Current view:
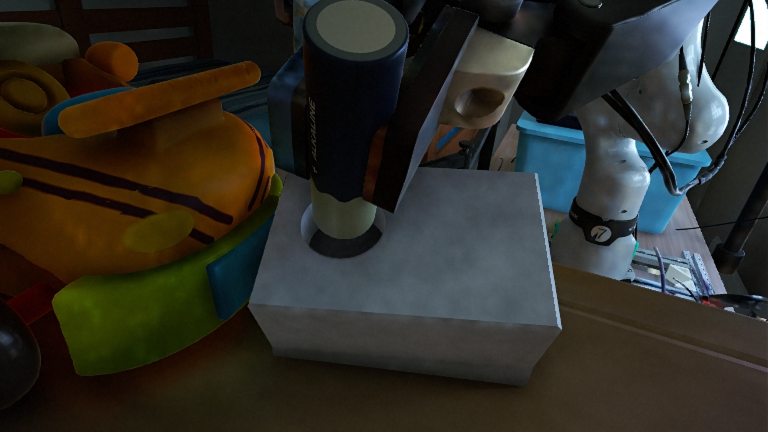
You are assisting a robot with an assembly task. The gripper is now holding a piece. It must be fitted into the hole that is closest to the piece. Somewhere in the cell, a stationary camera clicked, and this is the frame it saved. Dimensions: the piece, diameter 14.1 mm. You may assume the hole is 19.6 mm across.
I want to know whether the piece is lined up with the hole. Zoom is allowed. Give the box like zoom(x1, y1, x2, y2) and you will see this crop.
zoom(210, 50, 540, 380)
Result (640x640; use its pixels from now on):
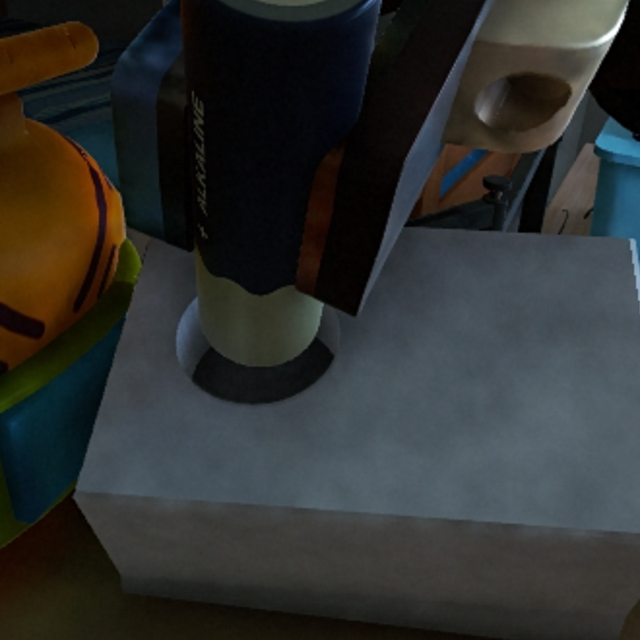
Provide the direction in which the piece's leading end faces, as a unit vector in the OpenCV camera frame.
[-0.11, 0.49, 0.87]
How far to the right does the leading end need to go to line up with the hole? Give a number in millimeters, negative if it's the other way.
0
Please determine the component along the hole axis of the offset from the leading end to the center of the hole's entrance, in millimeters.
2
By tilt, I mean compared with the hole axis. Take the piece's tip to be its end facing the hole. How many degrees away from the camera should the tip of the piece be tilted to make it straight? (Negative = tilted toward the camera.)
-9°
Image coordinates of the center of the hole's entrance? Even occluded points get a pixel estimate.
[258, 334]
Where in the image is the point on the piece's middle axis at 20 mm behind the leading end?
[266, 219]
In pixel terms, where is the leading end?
[259, 319]
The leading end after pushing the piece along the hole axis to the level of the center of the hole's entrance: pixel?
[261, 330]
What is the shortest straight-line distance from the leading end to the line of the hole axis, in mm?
1
